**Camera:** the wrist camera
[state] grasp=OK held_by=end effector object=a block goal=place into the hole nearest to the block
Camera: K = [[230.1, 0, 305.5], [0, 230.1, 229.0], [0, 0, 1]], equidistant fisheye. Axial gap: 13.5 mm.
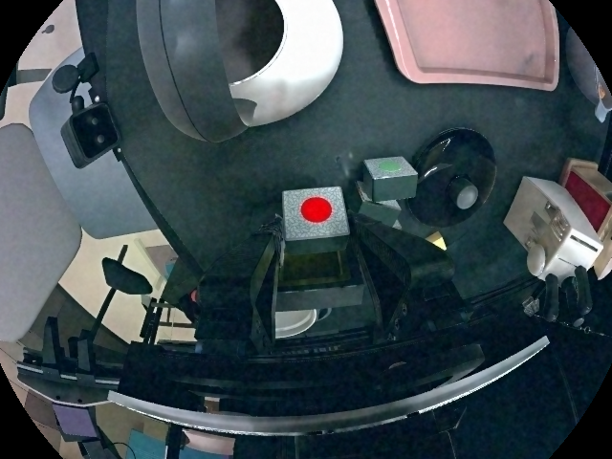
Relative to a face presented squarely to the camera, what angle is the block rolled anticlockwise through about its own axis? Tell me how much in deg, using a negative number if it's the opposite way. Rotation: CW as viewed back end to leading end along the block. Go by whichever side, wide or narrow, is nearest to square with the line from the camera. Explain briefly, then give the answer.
Across its leading end, its midline runs from (285, 231) to (342, 227)
Square to the camera, that would run from (285, 228) to (342, 230)
So it's rolled about 8° anticlockwise
So: 8
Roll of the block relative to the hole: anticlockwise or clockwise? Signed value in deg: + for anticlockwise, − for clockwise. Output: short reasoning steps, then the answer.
Across its leading end, its midline runs from (285, 231) to (342, 227)
Matched to the hole, that would run from (285, 230) to (342, 228)
So it's rolled about 2° anticlockwise
So: 2
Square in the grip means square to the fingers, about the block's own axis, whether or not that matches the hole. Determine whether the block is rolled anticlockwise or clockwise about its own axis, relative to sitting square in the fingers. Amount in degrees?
1 deg anticlockwise
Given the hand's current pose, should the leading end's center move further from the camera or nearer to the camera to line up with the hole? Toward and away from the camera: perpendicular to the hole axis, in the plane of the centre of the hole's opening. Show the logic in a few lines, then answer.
Leading end at (314, 229), hole at (310, 256)
Gap along the axis ≈ 13.5 mm
Pushed straight in, it lands at (315, 244)
Its miss has a component of 11.3 px further from the camera
Scale that way ≈ 1.01 px/mm
Offset = 11.3 / 1.01 = 11.2 mm
So: nearer
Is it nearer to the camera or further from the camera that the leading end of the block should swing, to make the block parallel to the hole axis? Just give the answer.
nearer
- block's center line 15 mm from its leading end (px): (314, 216)
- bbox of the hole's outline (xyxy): [279, 234, 344, 281]
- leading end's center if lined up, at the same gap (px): (308, 241)
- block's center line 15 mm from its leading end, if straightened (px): (312, 211)
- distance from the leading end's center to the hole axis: 12.0 mm
